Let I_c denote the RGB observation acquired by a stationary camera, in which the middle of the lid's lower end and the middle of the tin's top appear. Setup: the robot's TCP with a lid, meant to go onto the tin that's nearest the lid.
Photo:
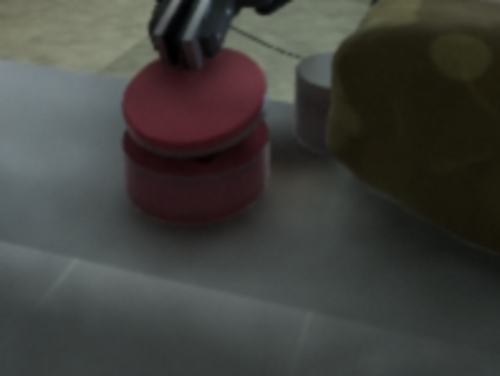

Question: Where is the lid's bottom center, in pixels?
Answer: (197, 102)

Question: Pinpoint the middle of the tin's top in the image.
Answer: (196, 133)

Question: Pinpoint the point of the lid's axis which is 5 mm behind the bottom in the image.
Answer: (195, 94)

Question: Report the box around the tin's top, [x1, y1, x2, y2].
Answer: [122, 98, 269, 176]

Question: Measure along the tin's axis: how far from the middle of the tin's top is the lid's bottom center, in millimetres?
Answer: 12 mm

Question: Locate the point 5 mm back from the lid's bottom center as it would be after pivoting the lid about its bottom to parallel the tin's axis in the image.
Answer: (197, 92)

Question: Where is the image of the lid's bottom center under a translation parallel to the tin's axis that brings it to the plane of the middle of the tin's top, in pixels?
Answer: (198, 125)

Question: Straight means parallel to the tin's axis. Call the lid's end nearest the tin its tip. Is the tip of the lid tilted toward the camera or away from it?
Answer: away

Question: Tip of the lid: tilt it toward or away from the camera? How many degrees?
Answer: Toward, 14°

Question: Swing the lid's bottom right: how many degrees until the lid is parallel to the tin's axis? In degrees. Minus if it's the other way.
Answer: -7

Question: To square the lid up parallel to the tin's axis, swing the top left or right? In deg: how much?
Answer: Right, 7°

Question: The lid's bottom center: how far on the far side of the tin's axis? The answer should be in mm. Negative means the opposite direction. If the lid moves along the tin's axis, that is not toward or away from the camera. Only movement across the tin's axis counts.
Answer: 6

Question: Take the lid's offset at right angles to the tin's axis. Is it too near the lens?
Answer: No
